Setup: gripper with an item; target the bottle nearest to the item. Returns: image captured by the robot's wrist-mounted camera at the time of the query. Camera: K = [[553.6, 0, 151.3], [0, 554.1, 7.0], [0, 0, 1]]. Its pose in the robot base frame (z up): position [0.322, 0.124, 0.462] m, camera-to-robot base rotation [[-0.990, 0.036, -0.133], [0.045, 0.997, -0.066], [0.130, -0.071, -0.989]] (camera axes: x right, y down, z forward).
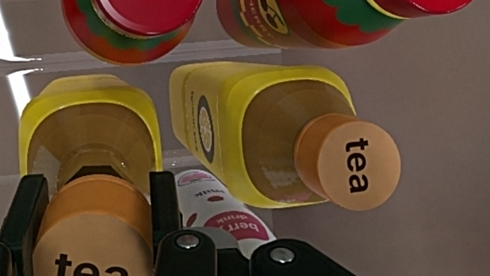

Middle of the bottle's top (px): (96, 198)
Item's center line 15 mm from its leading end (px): (94, 257)
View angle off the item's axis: 30°
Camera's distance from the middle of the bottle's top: 19.2 cm
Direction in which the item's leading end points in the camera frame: [-0.01, -0.15, 0.99]
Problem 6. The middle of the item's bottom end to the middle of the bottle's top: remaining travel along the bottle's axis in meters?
Hard to tell when looking along the axis: probably 0.0200 to 0.0400 m. A look from the side would help.
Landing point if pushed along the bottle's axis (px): (96, 199)
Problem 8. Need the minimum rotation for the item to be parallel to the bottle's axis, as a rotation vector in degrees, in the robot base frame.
[12, -7, 0]
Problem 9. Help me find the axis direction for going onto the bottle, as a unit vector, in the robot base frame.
[0.00, 0.00, -1.00]
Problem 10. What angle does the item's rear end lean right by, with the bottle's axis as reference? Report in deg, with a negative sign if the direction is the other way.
-8
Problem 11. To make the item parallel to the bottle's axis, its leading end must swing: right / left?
Left
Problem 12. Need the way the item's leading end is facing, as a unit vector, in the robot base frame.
[-0.12, -0.21, -0.97]
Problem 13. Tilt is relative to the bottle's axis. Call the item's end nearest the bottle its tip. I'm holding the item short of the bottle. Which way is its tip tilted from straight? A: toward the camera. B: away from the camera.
A
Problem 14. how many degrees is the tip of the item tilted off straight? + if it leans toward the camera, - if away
+12°
